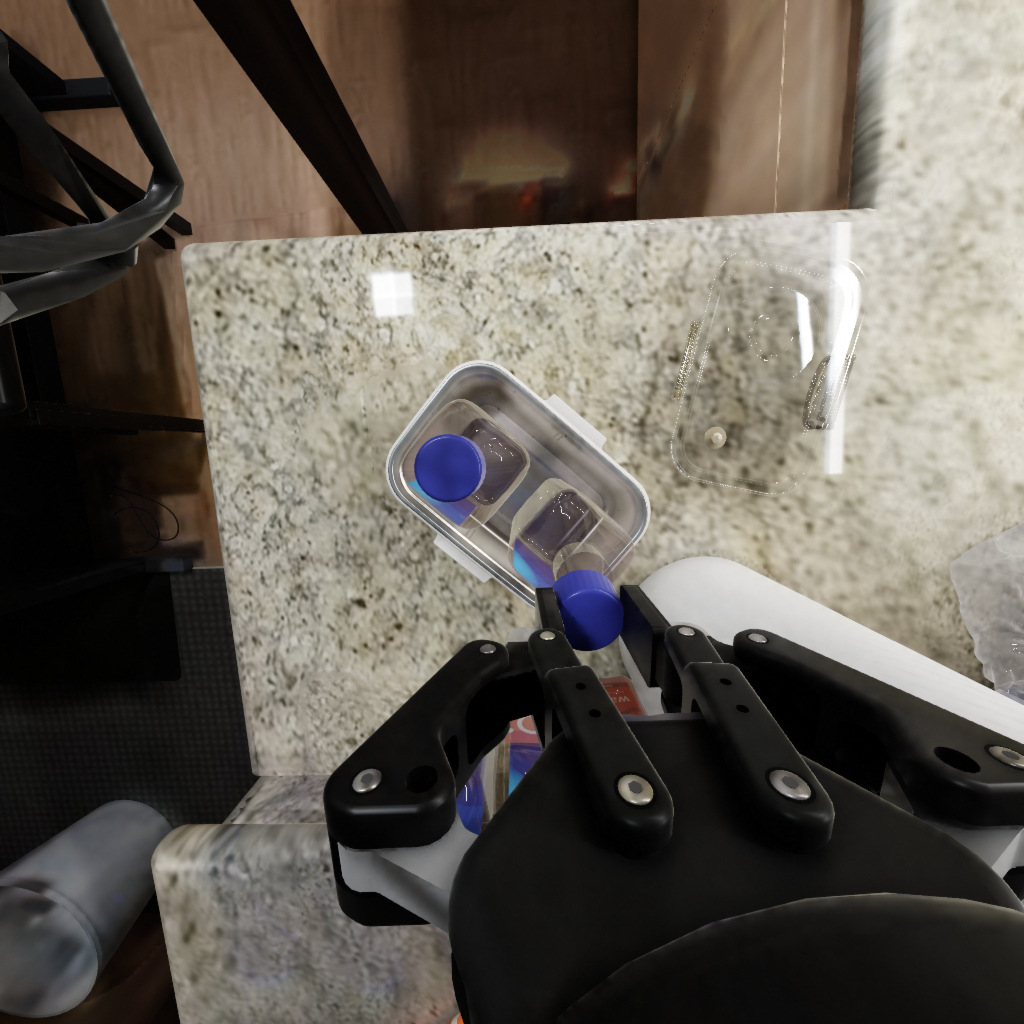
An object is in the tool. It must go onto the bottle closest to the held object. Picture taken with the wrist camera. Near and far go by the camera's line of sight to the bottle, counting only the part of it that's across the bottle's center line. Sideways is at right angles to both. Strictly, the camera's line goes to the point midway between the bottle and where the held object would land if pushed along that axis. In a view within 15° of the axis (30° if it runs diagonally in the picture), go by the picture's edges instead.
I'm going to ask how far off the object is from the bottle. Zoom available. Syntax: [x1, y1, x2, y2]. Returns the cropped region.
[490, 490, 670, 670]
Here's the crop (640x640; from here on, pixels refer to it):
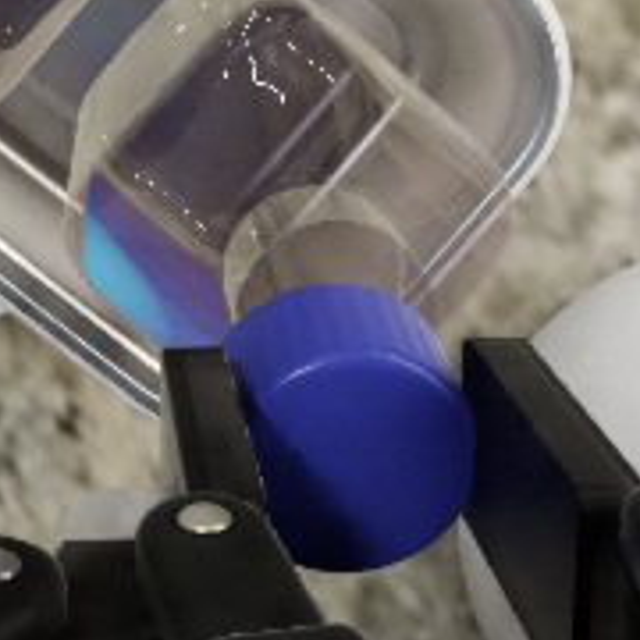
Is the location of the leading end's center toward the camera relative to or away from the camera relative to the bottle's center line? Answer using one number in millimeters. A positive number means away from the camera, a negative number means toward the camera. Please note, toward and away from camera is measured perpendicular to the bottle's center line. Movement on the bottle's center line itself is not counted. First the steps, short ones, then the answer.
Leading end at (326, 393), bottle at (335, 318)
Gap along the axis ≈ 4.6 mm
Pushed straight on, it lands at (321, 380)
Its miss has a component of 52.4 px away from the camera
Scale that way ≈ 7.5 px/mm
Offset = 52.4 / 7.5 = 7.0 mm
Answer: 7.0
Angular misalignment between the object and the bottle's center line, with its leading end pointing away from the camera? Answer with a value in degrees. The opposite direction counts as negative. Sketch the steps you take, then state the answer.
If it were straight, the object would be seen about 22° from end-on
It's seen about 32° from end-on
Its tail end leans 32 - 22 = 10° away from the camera, so its leading end points toward the camera
Answer: -10
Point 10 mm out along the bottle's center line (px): (348, 343)
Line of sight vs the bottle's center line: 20 degrees
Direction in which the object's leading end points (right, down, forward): [-0.02, -0.31, 0.95]
